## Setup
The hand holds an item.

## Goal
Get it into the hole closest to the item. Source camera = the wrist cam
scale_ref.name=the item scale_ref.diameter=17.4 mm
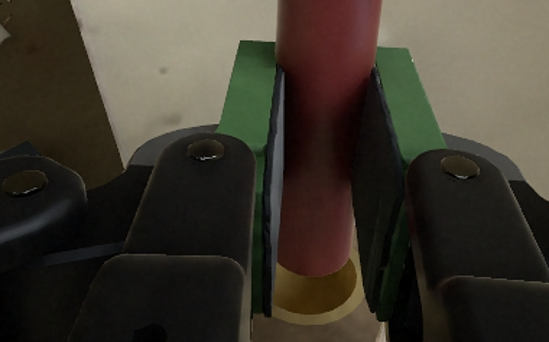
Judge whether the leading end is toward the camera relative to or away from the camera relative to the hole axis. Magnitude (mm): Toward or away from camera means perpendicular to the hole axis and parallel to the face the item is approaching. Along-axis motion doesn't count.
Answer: away, 1.8 mm
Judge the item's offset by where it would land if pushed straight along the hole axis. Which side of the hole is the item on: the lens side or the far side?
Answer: the far side
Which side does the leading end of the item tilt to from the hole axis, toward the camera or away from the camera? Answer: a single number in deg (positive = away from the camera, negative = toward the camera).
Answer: 1
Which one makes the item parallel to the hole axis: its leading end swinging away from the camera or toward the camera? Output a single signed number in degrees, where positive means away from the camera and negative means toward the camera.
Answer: -1
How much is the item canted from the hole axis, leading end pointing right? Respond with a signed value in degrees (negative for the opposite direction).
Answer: 0
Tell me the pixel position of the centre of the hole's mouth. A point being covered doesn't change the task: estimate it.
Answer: [306, 272]
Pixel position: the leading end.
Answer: [310, 246]
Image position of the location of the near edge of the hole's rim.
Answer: [302, 314]
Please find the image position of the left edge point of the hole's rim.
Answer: [256, 267]
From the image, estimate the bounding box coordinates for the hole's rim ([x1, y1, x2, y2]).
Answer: [255, 236, 356, 314]
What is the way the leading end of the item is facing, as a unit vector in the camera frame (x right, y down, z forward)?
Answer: [-0.05, 0.88, 0.47]
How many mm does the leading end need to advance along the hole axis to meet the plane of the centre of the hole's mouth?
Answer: 5.7 mm
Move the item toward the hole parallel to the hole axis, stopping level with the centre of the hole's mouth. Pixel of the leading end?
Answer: [308, 266]
